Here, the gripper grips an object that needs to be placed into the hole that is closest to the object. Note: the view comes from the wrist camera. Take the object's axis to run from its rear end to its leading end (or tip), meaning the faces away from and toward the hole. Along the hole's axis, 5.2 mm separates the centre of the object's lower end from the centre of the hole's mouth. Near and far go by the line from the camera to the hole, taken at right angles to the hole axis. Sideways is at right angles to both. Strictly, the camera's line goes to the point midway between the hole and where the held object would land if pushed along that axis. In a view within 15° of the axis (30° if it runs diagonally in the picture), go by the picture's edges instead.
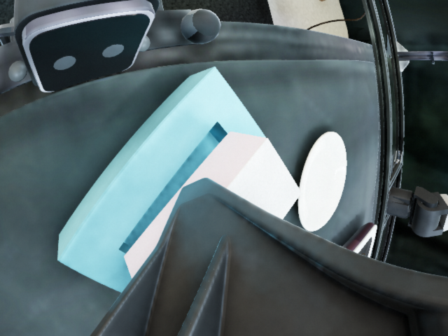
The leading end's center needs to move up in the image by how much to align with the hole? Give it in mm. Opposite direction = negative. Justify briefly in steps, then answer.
Leading end at (202, 215), hole at (195, 205)
Gap along the axis ≈ 5.2 mm
Pushed straight in, it lands at (196, 211)
Its miss has a component of 4.8 px down in the image
Scale that way ≈ 2.17 px/mm
Offset = 4.8 / 2.17 = 2.2 mm
Answer: 2.2
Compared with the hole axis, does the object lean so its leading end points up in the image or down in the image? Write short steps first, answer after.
Leading end at (202, 215)
10 mm back along its center line: (213, 224)
If it were straight, that would be at (214, 222)
The difference has a component of 2.3 px down in the image
At about 2.43 px/mm, that's 2.3 / 2.43 = 0.9 mm
Its rear end leans asin(0.9 / 10) = 5° that way, so its leading end points up in the image
Answer: Up
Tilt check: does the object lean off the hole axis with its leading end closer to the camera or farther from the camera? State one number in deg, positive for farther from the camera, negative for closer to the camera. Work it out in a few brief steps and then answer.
Leading end at (202, 215)
10 mm back along its center line: (213, 224)
If it were straight, that would be at (214, 222)
The difference has a component of 0.1 px closer to the camera
At about 1.85 px/mm, that's 0.1 / 1.85 = 0.1 mm
Its rear end leans asin(0.1 / 10) = 1° that way, so its leading end points farther from the camera
Answer: 1
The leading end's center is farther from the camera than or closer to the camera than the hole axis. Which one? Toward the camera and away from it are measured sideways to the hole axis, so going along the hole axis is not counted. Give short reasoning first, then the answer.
Leading end at (202, 215), hole at (195, 205)
Gap along the axis ≈ 5.2 mm
Pushed straight in, it lands at (196, 211)
Its miss has a component of 3.7 px farther from the camera
Scale that way ≈ 1.78 px/mm
Offset = 3.7 / 1.78 = 2.1 mm
Answer: Farther
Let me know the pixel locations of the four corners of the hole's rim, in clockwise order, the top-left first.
(217, 121), (256, 169), (177, 279), (118, 249)
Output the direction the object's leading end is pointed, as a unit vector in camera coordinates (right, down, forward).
[-0.54, -0.23, 0.81]
